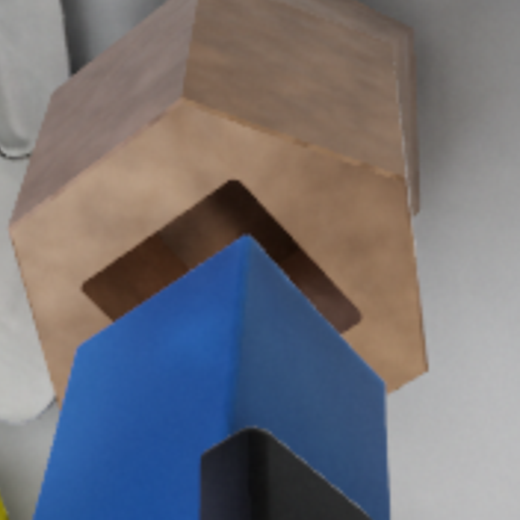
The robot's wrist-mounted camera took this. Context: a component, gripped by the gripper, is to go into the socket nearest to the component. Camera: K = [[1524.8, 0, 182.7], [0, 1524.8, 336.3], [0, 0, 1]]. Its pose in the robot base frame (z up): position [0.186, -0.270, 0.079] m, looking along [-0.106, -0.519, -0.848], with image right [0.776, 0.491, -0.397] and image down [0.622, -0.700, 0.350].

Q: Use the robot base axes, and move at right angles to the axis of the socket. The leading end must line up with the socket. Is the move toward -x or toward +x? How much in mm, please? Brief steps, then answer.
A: Move to the right ≈ -2.1 mm, along [0.83, 0.44, -0.34]
Move further from the camera ≈ 8.9 mm, along [0.41, -0.90, -0.17]
x: -2.1 × 0.83 + 8.9 × 0.41 = 1.9 mm
Answer: +x, 1.9 mm
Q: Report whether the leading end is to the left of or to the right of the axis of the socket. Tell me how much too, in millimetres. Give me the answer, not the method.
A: Right, 2.1 mm
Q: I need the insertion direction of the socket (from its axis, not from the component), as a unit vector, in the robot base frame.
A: [-0.38, 0.00, -0.92]
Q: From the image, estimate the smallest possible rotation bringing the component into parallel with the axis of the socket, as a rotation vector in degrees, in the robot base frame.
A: [-1, 0, 0]
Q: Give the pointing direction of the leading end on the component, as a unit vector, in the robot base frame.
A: [-0.38, 0.02, -0.92]
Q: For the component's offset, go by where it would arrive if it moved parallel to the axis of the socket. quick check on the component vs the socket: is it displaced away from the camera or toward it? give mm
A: toward the camera, 8.9 mm
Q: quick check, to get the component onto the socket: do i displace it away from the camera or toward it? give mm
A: away from the camera, 8.9 mm
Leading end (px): (231, 365)
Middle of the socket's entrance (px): (222, 303)
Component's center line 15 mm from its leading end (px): (225, 436)
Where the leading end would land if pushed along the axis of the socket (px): (240, 253)
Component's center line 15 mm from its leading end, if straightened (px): (226, 435)
